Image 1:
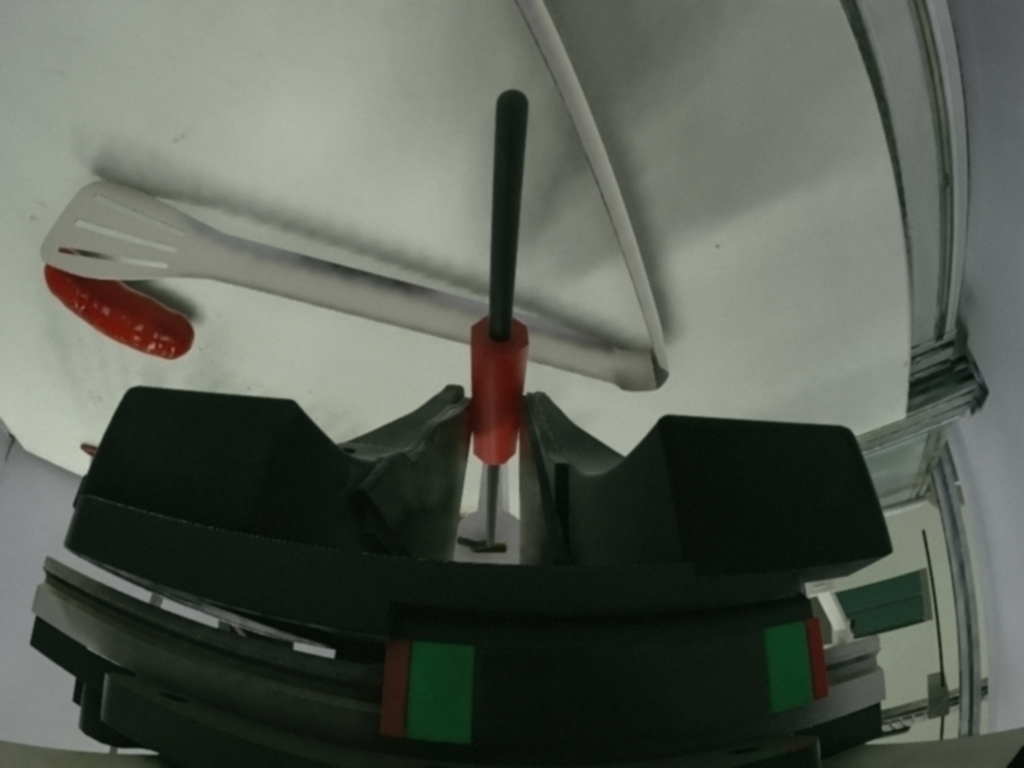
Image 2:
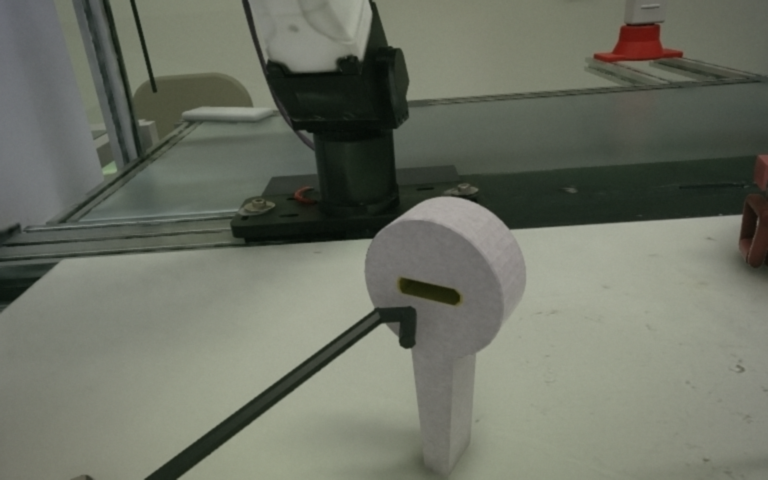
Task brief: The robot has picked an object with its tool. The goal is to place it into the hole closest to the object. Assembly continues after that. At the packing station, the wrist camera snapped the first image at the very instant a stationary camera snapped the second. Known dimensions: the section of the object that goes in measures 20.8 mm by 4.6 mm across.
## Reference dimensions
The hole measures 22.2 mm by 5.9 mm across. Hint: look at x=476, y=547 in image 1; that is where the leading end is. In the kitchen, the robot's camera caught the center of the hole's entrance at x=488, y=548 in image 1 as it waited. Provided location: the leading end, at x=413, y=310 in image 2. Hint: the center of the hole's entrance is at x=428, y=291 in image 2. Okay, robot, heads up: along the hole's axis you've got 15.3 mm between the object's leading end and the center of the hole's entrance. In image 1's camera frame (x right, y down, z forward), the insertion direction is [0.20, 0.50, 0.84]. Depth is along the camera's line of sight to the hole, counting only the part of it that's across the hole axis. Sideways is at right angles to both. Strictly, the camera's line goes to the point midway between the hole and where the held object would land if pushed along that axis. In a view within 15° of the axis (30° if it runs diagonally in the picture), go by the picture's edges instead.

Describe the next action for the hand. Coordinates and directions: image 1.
Swing the object's rear end 14.7° left and 8.2° down in the image, pivoting on its leading end. Twist it 5.0° clockwise, as seen from its rear end. Move the object 3 mm right and 2 mm up in the image. Then guide it straight in.

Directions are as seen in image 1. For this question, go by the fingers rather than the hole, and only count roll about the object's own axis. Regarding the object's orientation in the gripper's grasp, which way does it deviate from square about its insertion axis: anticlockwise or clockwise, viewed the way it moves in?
Anticlockwise

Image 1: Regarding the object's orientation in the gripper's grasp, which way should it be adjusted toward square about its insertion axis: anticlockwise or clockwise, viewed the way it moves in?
Clockwise

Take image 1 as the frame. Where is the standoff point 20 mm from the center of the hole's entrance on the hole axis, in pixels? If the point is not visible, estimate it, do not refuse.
x=479, y=542

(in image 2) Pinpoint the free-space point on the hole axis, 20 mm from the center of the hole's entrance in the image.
x=398, y=321

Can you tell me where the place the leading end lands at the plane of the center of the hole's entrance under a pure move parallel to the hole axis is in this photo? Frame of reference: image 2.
x=436, y=287

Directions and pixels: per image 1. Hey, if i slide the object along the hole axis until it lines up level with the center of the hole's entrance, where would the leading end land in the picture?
x=483, y=551

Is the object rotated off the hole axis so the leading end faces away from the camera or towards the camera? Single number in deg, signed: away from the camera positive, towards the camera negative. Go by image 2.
-16.0

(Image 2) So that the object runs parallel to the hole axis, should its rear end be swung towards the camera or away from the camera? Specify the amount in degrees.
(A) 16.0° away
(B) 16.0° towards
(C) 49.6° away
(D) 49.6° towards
B
